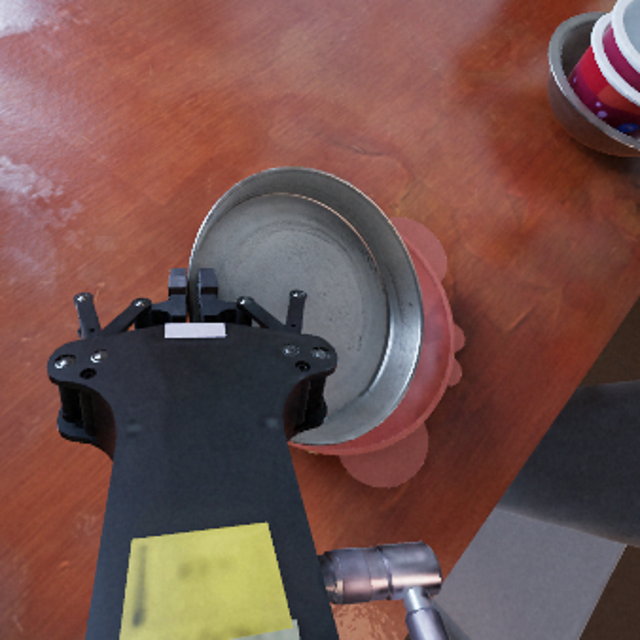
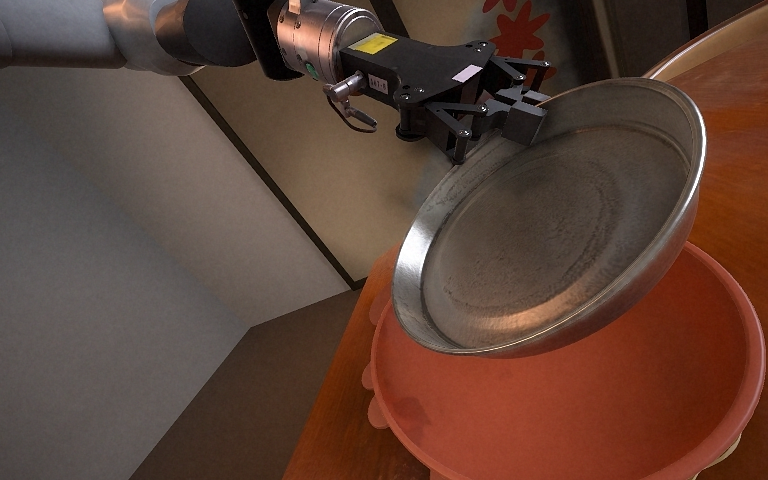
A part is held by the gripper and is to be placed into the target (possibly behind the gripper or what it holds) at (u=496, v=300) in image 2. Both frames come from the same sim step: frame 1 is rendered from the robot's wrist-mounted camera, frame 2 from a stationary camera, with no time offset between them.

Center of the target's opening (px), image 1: (330, 315)
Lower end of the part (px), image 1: (298, 302)
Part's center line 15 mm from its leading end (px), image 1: (314, 298)
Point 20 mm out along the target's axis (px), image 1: (341, 306)
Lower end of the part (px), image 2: (508, 232)
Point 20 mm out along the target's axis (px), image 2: (481, 272)
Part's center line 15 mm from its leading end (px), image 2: (489, 216)
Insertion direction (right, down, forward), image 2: [0.53, 0.77, 0.35]
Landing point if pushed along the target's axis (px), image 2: (524, 267)
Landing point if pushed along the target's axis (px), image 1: (288, 313)

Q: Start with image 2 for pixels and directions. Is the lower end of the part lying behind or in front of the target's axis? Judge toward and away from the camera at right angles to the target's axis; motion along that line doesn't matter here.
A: Behind

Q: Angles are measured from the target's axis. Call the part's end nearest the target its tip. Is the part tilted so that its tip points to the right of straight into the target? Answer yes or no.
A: yes

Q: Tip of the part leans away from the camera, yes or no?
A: Yes

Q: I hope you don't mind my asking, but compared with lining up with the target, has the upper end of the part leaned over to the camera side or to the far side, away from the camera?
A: Camera side

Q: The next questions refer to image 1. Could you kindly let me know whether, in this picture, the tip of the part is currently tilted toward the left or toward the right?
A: The tip is tilted toward the left.

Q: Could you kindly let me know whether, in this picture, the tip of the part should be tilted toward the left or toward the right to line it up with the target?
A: The tip should be tilted toward the right.
